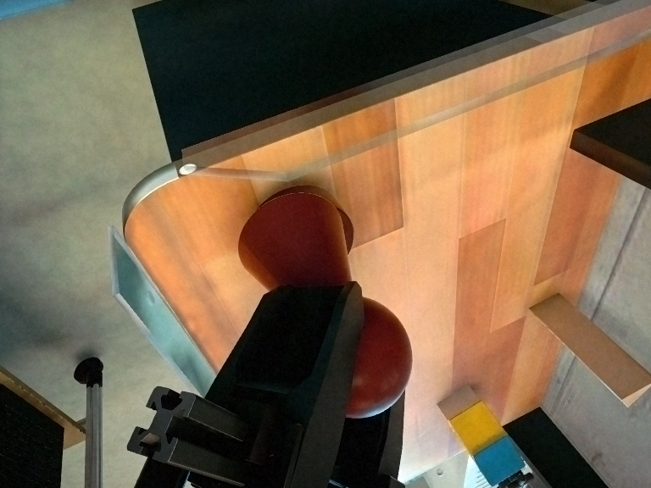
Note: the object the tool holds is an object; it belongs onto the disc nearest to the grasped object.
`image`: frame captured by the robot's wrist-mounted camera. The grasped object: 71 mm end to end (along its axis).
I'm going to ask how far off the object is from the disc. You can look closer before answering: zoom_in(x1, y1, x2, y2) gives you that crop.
zoom_in(100, 50, 480, 430)
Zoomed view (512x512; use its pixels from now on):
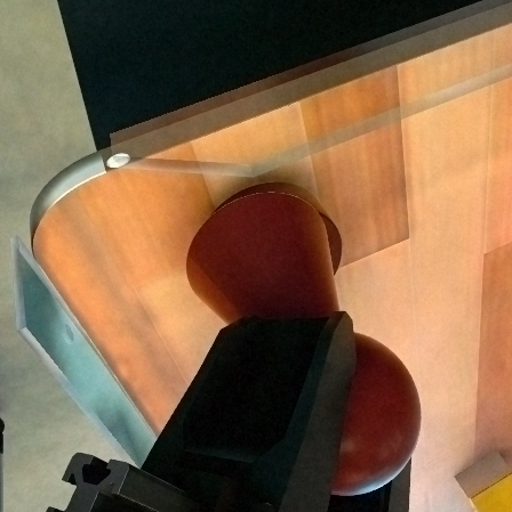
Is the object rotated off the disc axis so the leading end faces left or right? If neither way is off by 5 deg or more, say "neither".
neither
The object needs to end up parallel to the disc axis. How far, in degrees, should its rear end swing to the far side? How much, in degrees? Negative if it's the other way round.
1
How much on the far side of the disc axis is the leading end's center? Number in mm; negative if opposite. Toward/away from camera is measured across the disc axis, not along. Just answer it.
-9.3
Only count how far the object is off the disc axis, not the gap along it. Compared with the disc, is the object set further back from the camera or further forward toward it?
Further forward
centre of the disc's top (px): (278, 269)
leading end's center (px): (257, 253)
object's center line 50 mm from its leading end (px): (333, 393)
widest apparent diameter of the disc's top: 144 px
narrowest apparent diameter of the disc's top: 104 px
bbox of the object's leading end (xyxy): [184, 190, 324, 309]
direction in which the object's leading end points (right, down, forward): [-0.37, -0.59, 0.72]
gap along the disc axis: 0.5 mm
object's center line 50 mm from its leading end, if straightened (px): (334, 394)
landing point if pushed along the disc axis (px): (257, 252)
